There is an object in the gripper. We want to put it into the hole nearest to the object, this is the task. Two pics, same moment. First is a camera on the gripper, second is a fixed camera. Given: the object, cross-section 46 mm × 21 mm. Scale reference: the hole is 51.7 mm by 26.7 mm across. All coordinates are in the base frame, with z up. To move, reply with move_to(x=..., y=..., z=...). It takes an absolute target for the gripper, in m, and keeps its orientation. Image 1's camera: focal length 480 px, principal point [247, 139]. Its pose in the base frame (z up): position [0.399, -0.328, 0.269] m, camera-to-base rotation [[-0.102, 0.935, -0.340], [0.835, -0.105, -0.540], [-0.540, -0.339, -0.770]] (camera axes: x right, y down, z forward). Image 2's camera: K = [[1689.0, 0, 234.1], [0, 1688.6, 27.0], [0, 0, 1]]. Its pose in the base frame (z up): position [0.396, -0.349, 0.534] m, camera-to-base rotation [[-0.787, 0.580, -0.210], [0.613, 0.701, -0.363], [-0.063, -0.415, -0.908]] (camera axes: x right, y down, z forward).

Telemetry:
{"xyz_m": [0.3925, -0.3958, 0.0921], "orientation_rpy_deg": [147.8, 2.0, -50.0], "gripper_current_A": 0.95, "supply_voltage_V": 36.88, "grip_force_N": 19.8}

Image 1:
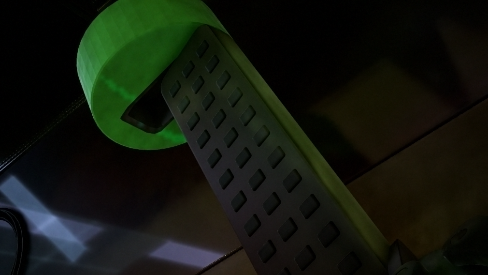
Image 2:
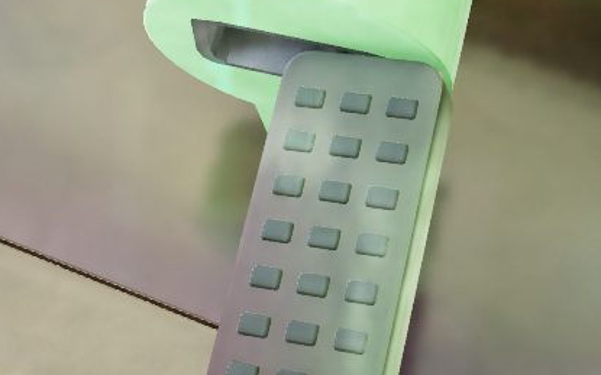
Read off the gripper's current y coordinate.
-0.3958 m

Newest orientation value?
[147.8, 2.0, -50.0]
